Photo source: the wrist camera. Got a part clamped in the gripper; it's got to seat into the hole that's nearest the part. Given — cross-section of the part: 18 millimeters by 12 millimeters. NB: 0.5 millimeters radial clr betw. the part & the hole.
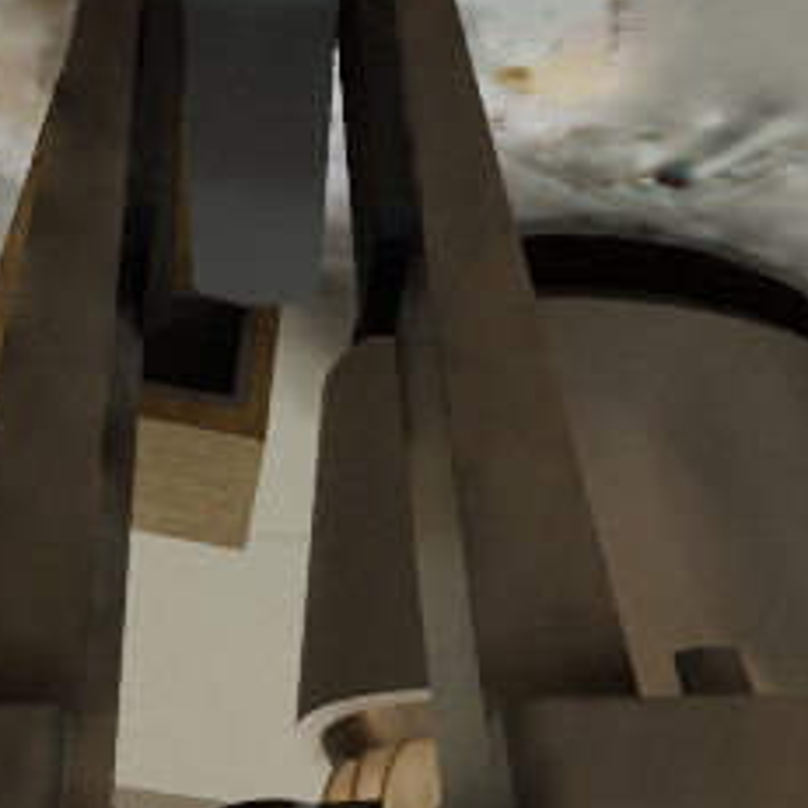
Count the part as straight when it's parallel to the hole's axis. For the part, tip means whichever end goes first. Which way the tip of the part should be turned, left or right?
It should be turned to the left.
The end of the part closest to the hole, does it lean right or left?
It leans right.
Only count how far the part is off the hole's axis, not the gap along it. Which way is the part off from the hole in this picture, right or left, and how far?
Right, 10.6 mm
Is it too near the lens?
No
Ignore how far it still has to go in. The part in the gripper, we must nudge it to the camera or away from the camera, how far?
To the camera, 2.5 mm.
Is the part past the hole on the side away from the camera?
Yes
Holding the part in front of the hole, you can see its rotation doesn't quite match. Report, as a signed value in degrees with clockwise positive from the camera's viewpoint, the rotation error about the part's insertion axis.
-3 degrees
